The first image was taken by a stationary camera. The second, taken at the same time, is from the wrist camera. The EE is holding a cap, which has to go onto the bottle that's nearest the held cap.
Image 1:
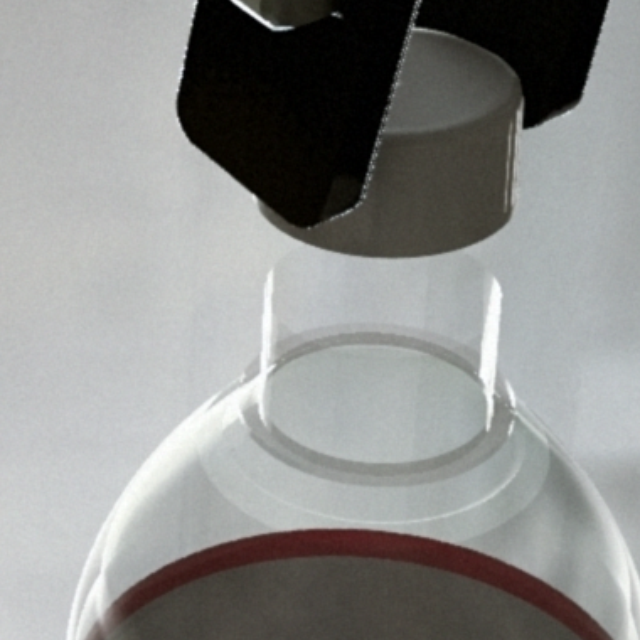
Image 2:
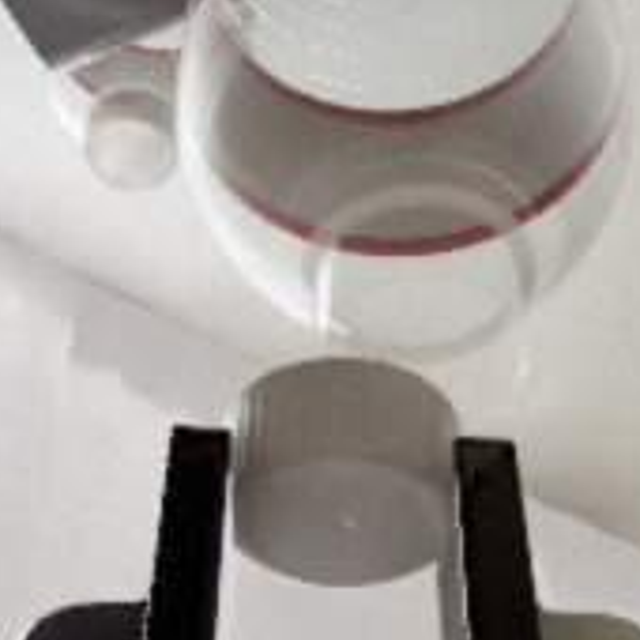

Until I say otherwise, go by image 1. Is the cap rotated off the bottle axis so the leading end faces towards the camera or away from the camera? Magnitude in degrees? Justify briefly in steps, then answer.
Leading end at (385, 191)
10 mm back along its center line: (389, 106)
If it were straight, that would be at (391, 108)
The difference has a component of 1.9 px away from the camera
At about 4.93 px/mm, that's 1.9 / 4.93 = 0.4 mm
Its back end leans asin(0.4 / 10) = 2° that way, so its leading end points towards the camera
So: Towards, 2°

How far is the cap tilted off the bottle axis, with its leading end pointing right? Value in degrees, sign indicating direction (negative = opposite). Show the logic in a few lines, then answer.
Leading end at (385, 191)
10 mm back along its center line: (389, 106)
If it were straight, that would be at (391, 108)
The difference has a component of 2.4 px left
At about 9.86 px/mm, that's 2.4 / 9.86 = 0.2 mm
Its back end leans asin(0.2 / 10) = 1° that way, so its leading end points right
So: 1

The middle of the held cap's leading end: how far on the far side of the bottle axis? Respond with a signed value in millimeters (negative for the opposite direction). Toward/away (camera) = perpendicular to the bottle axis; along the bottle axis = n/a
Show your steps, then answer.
Image 1: leading end at (385, 191), bottle at (375, 394)
Image 2: leading end at (341, 437), bottle at (418, 284)
Let g be the gap along the axis, d the offset away from image 1's camera, and s the offset to the right in image 1
s ≈ -0.6 mm
In image 1 it looks 21.2 mm out along the axis: 0.82 g + 0.57 d = 21.2
In image 2 it looks -10.3 mm across the axis (right is positive): -0.82 d - 0.57 s = -10.3
Solving: g = 16.8 mm, d = 13.0 mm
So: 13.0

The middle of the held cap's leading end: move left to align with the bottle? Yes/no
No
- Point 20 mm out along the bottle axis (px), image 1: (388, 232)
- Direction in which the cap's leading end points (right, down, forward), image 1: [0.04, 0.83, 0.56]
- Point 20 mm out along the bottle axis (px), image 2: (428, 404)
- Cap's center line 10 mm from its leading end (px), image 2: (341, 506)
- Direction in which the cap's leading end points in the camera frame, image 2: [-0.02, -0.64, 0.77]
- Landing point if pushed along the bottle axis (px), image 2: (340, 338)
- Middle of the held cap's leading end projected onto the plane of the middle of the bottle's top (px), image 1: (375, 325)

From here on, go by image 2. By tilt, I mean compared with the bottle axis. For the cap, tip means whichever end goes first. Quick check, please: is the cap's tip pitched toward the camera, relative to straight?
Yes

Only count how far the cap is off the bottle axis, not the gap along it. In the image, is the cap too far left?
Yes

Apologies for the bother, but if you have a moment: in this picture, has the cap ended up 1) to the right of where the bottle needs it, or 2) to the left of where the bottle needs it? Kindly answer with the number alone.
2
